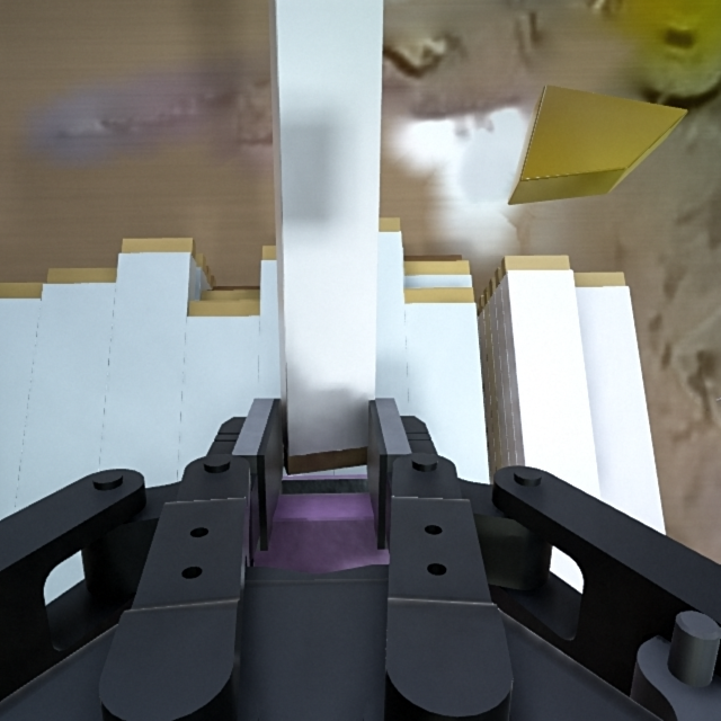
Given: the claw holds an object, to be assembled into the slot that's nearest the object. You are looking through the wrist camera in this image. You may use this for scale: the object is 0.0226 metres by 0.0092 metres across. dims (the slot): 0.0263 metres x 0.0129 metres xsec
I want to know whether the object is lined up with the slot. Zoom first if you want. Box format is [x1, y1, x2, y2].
[120, 160, 510, 550]
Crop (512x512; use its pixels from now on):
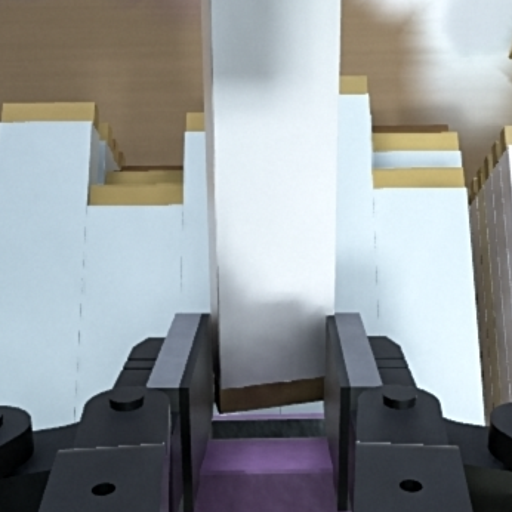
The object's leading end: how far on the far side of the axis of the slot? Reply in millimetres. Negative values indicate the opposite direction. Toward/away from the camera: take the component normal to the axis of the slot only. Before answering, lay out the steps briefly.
Leading end at (272, 402), slot at (273, 428)
Gap along the axis ≈ 5.4 mm
Pushed straight in, it lands at (273, 428)
Its miss has a component of 0.2 px to the near side
Scale that way ≈ 1.47 px/mm
Offset = 0.2 / 1.47 = 0.1 mm
Answer: -0.1
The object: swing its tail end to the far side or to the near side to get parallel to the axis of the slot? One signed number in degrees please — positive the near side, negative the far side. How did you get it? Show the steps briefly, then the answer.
If it were straight, the object would be seen about 75° from end-on
It's seen about 62° from end-on
Its tail end leans 75 - 62 = 13° to the near side, so its leading end points to the far side
Answer: -13
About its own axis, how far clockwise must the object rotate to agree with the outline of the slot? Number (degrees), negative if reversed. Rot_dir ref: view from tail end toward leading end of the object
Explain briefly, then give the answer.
Across its leading end, its midline runs from (216, 409) to (326, 395)
Matched to the slot, that would run from (216, 402) to (328, 402)
So it's rolled about 15° counterclockwise
Answer: 15
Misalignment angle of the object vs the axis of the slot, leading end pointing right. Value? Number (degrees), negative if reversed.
-1
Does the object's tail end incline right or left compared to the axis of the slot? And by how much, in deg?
right, 1°
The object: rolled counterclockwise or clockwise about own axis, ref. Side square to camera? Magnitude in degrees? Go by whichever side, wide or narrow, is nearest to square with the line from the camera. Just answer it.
counterclockwise, 14°
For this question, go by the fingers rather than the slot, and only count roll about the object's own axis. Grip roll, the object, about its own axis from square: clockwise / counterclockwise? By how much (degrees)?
counterclockwise, 14°
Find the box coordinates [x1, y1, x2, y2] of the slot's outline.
[205, 418, 340, 439]
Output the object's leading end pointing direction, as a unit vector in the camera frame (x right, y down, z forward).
[-0.01, 0.95, 0.31]
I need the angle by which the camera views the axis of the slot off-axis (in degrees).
73°
